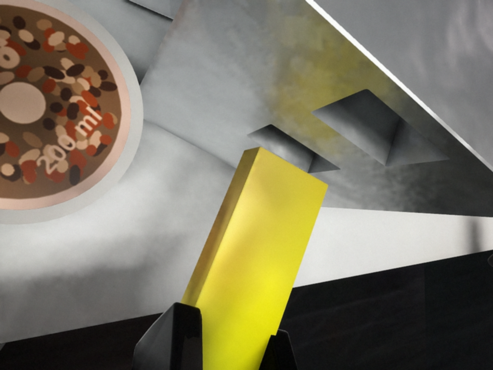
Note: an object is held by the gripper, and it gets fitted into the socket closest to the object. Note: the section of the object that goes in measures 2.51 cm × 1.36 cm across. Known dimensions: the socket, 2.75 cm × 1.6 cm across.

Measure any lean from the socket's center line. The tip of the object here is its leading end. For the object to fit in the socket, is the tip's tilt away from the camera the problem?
No
